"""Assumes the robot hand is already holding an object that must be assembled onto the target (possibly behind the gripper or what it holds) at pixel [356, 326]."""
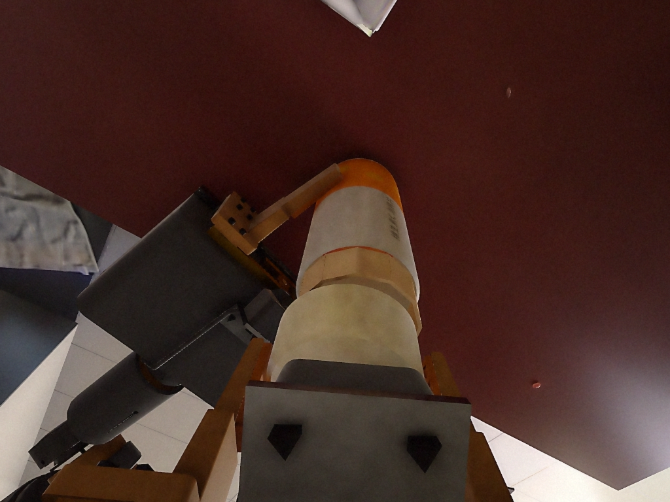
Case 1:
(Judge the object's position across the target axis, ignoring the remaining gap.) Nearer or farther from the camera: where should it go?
nearer
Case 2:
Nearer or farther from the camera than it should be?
farther
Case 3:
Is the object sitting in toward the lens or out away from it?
out
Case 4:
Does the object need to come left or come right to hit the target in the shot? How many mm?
Right, 3.6 mm
